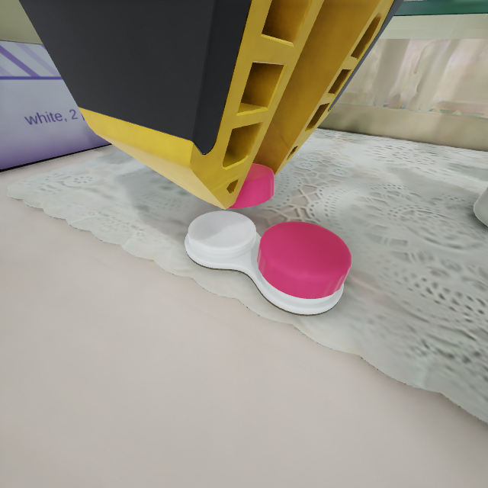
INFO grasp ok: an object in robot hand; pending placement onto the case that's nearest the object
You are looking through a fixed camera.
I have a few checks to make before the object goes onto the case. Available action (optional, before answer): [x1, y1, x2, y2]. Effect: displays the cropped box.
[170, 130, 330, 290]
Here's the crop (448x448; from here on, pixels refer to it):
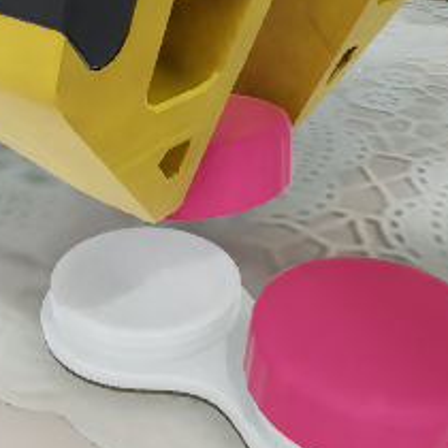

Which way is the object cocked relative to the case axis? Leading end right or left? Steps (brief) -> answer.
Leading end at [194, 177]
10 mm back along its center line: [189, 107]
If it were straight, that would be at [196, 109]
The difference has a component of 7.7 px left
At about 7.33 px/mm, that's 7.7 / 7.33 = 1.1 mm
Its top leans asin(1.1 / 10) = 6° that way, so its leading end points right
Answer: right

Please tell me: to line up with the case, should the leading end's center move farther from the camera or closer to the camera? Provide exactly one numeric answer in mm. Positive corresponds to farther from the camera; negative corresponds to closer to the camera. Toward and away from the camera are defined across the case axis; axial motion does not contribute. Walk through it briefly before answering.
Leading end at [194, 177], case at [146, 273]
Gap along the axis ≈ 8.6 mm
Pushed straight on, it lands at [193, 228]
Its miss has a component of 45.6 px farther from the camera
Scale that way ≈ 3.69 px/mm
Offset = 45.6 / 3.69 = 12.4 mm
Answer: -12.4

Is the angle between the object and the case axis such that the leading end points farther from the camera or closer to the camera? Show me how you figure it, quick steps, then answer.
Leading end at [194, 177]
10 mm back along its center line: [189, 107]
If it were straight, that would be at [196, 109]
The difference has a component of 2.0 px farther from the camera
At about 2.64 px/mm, that's 2.0 / 2.64 = 0.8 mm
Its top leans asin(0.8 / 10) = 5° that way, so its leading end points closer to the camera
Answer: closer
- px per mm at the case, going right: 7.2
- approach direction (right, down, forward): [-0.04, 0.77, 0.63]
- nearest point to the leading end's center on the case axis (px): [145, 219]
